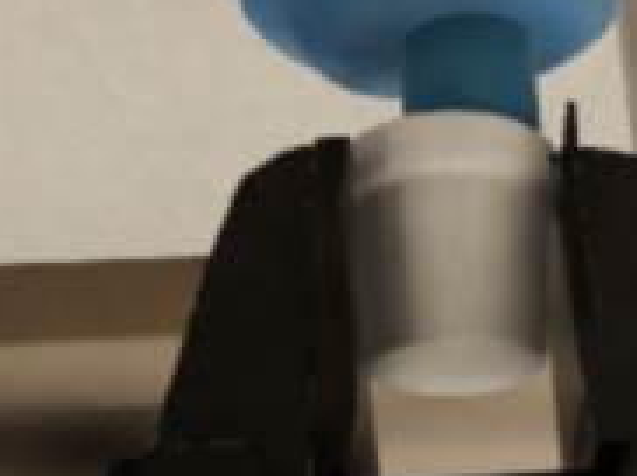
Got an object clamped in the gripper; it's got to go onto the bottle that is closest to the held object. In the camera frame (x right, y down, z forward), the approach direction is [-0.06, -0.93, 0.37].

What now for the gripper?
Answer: Swing the object's back end 5° away from the camera, pivoting on its leading end. Move the object 3.1 mm right and 1.5 mm toward the camera. Then guide it straight on.
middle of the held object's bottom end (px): [447, 165]
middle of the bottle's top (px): [473, 143]
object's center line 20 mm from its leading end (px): [454, 333]
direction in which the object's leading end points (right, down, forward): [-0.04, -0.90, 0.44]
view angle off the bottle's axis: 65°
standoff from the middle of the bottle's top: 1.7 mm
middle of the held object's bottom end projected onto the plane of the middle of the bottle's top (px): [446, 151]
